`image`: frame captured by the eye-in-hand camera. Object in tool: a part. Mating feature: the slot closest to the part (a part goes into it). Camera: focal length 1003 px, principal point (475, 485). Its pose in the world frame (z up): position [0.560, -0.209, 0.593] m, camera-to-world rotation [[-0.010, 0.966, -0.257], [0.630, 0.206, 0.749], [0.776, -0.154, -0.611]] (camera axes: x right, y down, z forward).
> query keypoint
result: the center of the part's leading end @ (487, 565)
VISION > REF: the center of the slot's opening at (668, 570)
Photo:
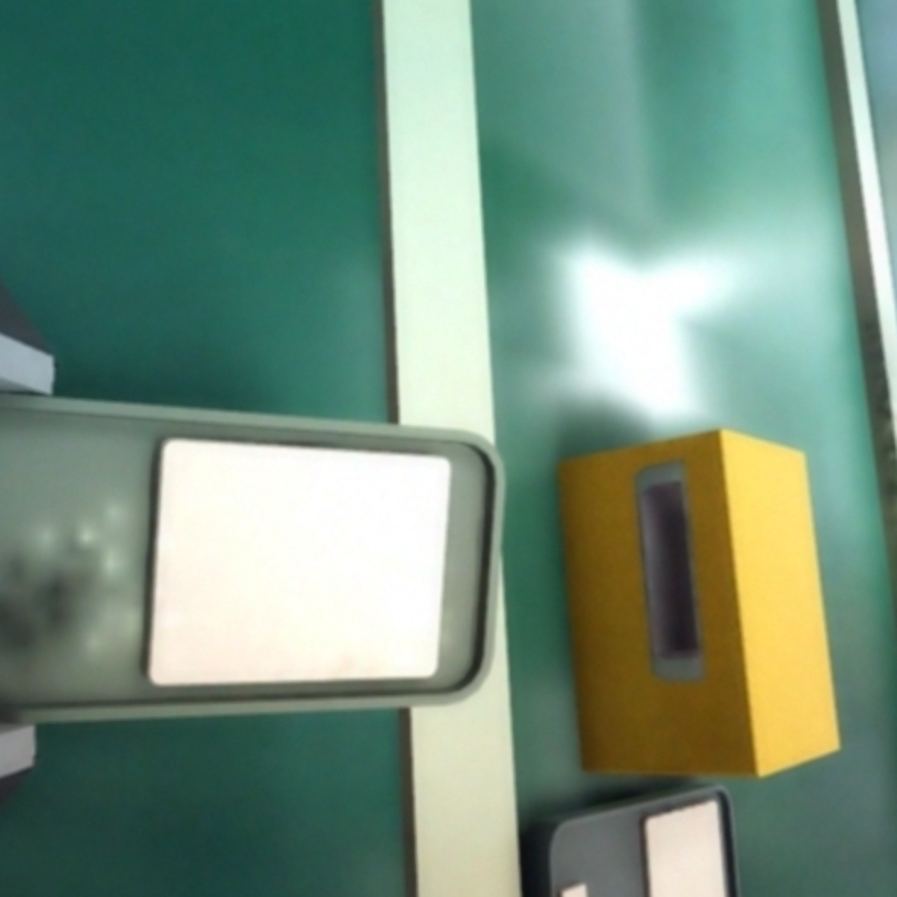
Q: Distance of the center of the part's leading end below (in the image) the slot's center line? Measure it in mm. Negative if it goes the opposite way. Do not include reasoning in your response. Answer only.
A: 0.2
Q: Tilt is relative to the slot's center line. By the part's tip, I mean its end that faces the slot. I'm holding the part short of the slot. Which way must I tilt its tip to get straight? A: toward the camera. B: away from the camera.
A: B
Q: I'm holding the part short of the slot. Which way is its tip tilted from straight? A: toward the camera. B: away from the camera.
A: A
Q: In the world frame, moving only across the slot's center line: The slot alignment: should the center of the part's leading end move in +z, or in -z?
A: -z
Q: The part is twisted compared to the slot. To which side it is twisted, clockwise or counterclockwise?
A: Clockwise
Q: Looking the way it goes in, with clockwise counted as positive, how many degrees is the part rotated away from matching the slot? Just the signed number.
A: +14
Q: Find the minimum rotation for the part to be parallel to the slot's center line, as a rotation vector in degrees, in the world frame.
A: [-27, -3, 3]
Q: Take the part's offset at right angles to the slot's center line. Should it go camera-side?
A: No.
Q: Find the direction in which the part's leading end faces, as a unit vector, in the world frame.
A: [-0.07, 0.89, 0.45]
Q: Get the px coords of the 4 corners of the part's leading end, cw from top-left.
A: (482, 455), (507, 457), (492, 680), (467, 666)
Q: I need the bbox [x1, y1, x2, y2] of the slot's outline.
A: [640, 481, 698, 659]
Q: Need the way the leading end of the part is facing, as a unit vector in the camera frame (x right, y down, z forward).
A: [0.91, 0.05, 0.41]
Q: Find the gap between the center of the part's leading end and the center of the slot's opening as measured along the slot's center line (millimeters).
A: 118.0 mm
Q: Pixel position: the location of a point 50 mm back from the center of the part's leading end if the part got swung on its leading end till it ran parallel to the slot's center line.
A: (282, 558)
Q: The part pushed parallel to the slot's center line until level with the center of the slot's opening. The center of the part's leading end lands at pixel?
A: (746, 574)
